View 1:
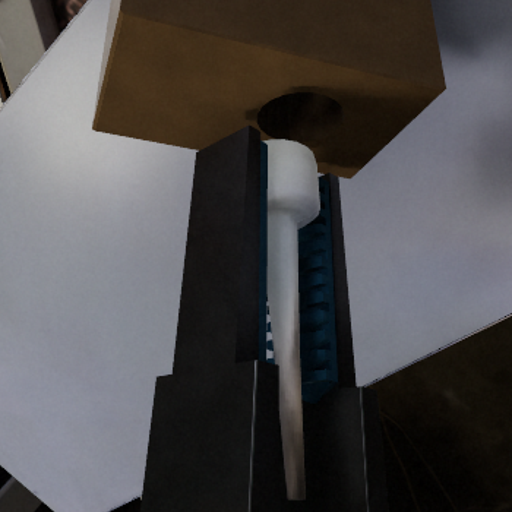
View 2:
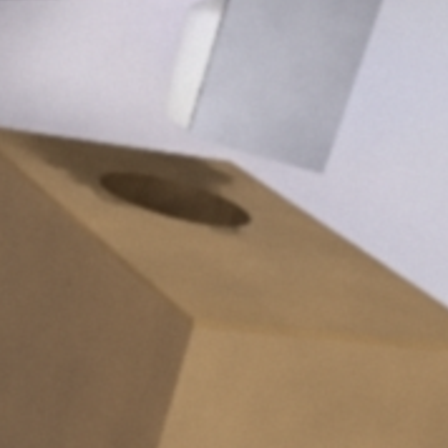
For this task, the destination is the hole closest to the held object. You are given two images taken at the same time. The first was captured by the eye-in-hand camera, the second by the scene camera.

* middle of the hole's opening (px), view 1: (300,118)
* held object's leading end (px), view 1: (274,162)
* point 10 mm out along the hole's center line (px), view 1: (301,154)
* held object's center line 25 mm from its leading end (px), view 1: (280,261)
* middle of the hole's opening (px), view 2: (175,198)
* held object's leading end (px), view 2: (238,127)
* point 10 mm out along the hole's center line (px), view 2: (195,125)
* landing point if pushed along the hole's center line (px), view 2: (213,215)
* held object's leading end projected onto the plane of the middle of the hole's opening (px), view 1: (273,120)
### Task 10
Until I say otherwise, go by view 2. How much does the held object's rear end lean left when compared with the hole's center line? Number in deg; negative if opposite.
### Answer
3
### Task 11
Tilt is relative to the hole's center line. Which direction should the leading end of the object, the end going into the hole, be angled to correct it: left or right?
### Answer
left
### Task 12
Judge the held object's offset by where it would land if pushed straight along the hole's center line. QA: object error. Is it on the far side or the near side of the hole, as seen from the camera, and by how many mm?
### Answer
Near side, 3.5 mm
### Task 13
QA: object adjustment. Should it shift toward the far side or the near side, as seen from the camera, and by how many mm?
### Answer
Far side, 3.5 mm
